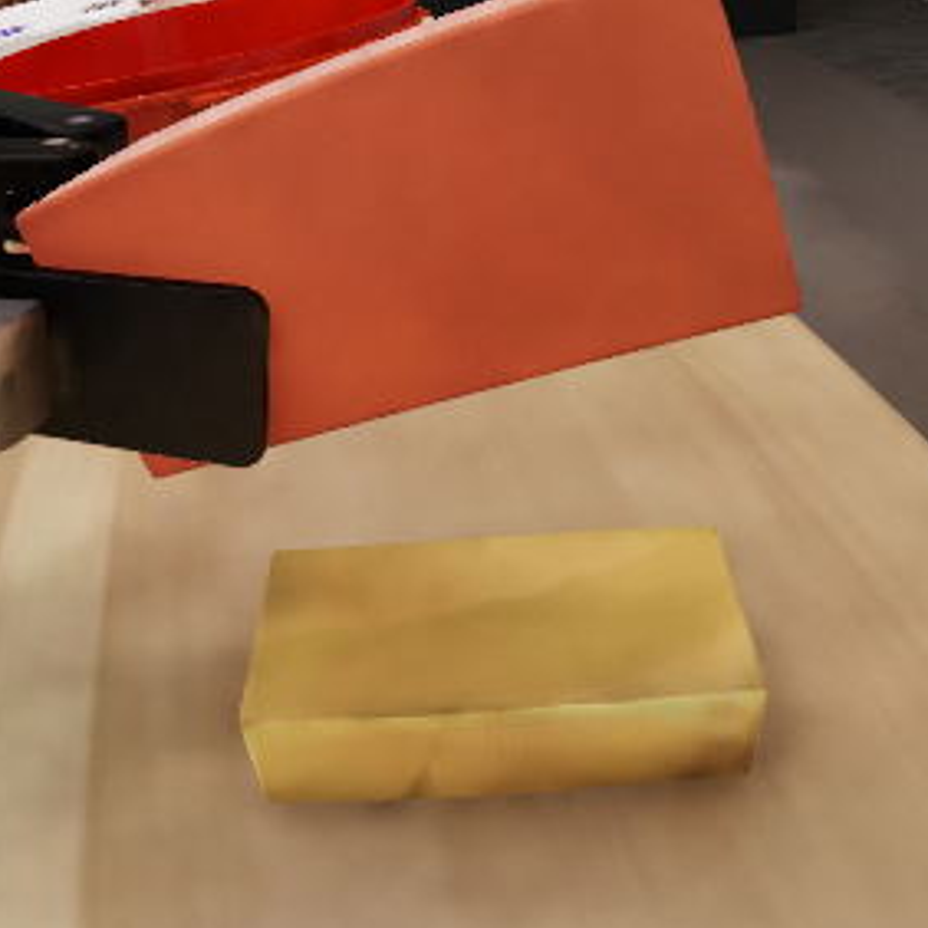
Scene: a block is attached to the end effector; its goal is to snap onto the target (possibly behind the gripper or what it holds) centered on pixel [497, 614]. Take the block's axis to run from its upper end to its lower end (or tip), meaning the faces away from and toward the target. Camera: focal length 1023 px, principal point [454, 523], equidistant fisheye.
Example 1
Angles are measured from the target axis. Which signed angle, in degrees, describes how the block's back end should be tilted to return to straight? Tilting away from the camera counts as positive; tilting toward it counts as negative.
-7°
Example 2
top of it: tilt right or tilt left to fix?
right
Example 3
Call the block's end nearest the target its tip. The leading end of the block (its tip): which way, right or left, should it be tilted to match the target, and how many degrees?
Left, 16°
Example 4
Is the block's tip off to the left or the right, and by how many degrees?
The right, 16°
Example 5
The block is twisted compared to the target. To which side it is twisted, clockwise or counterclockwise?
Clockwise
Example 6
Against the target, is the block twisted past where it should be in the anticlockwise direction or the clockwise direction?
clockwise
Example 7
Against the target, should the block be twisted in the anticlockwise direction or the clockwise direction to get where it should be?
anticlockwise
